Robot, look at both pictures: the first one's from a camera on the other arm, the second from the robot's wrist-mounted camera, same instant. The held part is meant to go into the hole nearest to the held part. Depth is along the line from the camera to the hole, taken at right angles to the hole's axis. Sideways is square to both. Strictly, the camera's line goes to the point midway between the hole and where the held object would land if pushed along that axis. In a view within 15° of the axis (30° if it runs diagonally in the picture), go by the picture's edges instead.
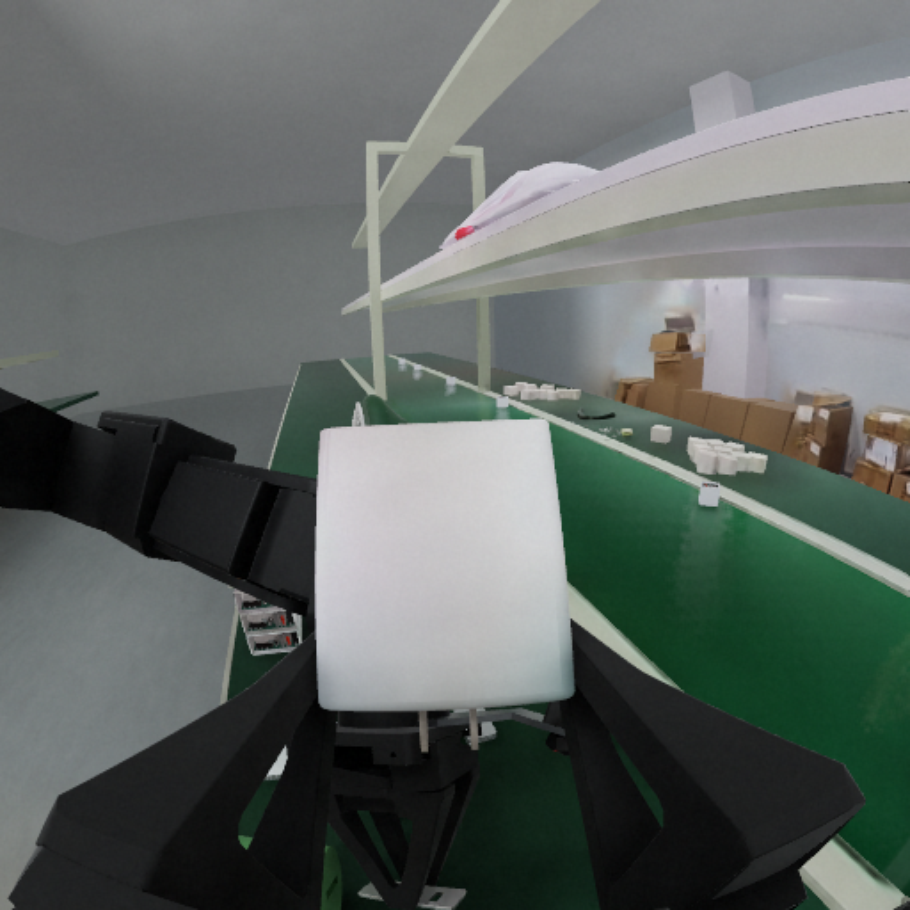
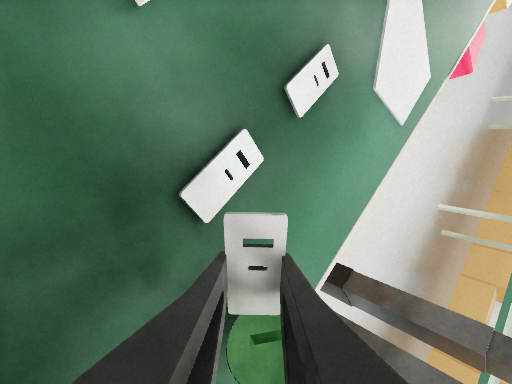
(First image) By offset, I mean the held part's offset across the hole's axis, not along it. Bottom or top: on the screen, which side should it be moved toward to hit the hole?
bottom
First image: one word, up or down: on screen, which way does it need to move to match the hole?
down
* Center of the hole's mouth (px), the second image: (275, 335)
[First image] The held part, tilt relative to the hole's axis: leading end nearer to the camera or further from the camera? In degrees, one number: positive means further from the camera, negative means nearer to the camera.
17
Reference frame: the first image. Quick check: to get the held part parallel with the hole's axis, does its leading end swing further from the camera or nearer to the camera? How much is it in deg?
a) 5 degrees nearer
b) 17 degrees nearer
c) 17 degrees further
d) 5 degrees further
b
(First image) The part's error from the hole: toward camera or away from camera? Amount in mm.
Away from camera, 4.2 mm.
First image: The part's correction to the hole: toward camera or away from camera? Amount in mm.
Toward camera, 4.2 mm.
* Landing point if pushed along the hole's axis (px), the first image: (333, 884)
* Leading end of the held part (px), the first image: (367, 886)
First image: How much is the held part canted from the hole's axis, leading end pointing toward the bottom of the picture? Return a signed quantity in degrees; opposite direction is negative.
-10
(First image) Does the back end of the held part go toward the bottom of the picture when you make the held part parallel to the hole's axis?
No
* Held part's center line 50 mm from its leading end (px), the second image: (255, 215)
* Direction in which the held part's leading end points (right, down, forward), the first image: [-0.95, 0.17, 0.25]
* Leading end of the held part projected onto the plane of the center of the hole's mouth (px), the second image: (266, 337)
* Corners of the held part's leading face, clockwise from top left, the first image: (356, 892), (376, 877), (376, 880), (357, 895)
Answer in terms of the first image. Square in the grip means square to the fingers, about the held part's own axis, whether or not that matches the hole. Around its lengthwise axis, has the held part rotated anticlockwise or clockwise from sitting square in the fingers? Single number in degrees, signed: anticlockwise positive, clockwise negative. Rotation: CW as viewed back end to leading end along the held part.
1
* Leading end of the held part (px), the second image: (254, 312)
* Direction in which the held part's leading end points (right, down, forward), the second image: [-0.01, 0.89, 0.46]
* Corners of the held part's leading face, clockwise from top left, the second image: (228, 310), (280, 311), (280, 315), (228, 314)
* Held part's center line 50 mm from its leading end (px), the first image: (459, 899)
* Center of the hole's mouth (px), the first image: (332, 887)
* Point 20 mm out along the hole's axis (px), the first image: (369, 889)
